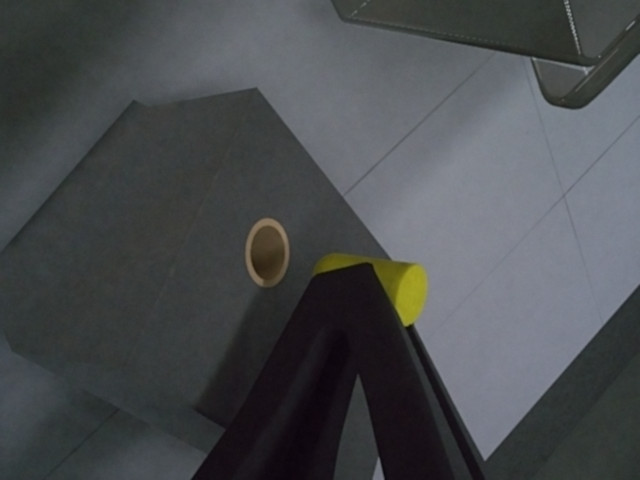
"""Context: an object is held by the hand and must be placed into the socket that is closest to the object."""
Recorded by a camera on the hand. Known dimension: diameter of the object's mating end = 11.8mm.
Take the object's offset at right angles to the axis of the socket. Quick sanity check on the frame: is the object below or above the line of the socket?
Below
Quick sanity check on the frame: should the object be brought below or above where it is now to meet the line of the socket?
Above
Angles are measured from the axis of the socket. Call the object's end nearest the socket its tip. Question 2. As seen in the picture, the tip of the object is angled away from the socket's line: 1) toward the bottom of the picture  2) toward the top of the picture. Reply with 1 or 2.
2
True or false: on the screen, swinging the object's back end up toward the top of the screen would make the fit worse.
False
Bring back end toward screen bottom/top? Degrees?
Toward screen top, 10°
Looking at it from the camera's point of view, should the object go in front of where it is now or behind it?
behind
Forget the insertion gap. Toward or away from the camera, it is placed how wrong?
Too much toward the camera
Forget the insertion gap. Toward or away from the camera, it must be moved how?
Away from the camera
